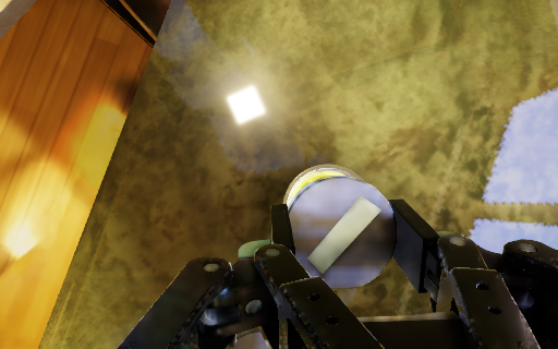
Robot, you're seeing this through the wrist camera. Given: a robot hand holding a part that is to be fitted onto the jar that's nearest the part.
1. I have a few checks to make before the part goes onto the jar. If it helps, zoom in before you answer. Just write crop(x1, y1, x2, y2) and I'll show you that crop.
crop(180, 110, 410, 340)
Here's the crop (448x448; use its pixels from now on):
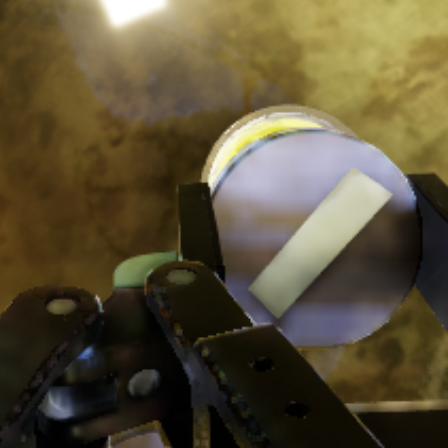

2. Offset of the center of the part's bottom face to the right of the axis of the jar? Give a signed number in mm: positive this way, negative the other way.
+2.5

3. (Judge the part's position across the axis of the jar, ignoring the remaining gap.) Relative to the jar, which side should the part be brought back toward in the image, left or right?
Left

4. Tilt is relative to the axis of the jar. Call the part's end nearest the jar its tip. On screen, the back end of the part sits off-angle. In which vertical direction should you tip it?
Up

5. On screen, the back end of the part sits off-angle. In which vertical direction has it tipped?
Down

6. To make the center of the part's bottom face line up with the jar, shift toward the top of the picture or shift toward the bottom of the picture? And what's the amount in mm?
up, 7.8 mm
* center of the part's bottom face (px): (306, 231)
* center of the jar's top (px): (292, 194)
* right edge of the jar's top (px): (382, 194)
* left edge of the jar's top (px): (204, 194)
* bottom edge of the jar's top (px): (293, 284)
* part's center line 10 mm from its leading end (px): (313, 237)
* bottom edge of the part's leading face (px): (306, 336)
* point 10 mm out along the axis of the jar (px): (296, 195)
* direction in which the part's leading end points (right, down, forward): [-0.01, 0.01, 1.00]

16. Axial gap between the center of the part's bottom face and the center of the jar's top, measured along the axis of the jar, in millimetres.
Unclear when looking along the axis: roughly 0 to 15 mm. A look from the side would help.
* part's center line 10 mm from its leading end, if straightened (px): (311, 234)
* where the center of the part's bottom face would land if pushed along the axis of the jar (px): (304, 229)
